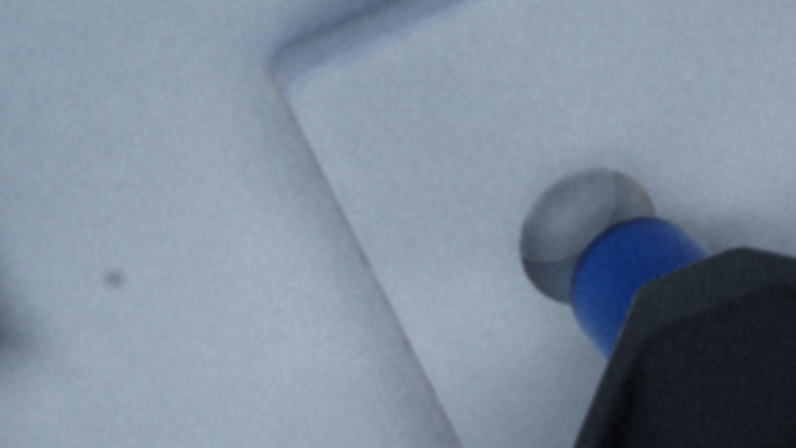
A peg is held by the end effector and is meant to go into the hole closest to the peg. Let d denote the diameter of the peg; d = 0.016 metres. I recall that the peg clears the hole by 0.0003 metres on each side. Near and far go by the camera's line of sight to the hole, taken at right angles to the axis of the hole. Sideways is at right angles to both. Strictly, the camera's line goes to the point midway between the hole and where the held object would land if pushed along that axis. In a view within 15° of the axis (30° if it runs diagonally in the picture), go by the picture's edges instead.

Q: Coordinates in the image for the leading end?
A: [636, 283]
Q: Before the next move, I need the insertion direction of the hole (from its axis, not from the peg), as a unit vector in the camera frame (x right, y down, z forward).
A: [-0.40, -0.32, 0.86]
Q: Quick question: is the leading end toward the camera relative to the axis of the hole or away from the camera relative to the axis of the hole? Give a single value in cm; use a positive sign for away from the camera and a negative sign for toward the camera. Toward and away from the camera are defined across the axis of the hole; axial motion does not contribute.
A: 0.36
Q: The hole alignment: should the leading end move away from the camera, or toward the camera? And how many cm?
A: toward, 0.36 cm
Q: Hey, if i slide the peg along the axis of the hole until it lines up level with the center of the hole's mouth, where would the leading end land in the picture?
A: [610, 256]
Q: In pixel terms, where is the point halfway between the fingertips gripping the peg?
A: [741, 331]
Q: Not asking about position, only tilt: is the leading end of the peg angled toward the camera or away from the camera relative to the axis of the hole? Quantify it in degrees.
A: away, 3.1°
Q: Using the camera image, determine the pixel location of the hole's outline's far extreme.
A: [633, 282]
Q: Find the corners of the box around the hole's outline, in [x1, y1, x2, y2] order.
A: [521, 170, 657, 305]
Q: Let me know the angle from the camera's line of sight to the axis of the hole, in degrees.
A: 29.7°
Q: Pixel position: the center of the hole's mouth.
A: [590, 238]
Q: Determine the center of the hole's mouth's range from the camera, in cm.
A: 14.7 cm
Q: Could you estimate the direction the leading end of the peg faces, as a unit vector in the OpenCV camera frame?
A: [-0.37, -0.28, 0.89]
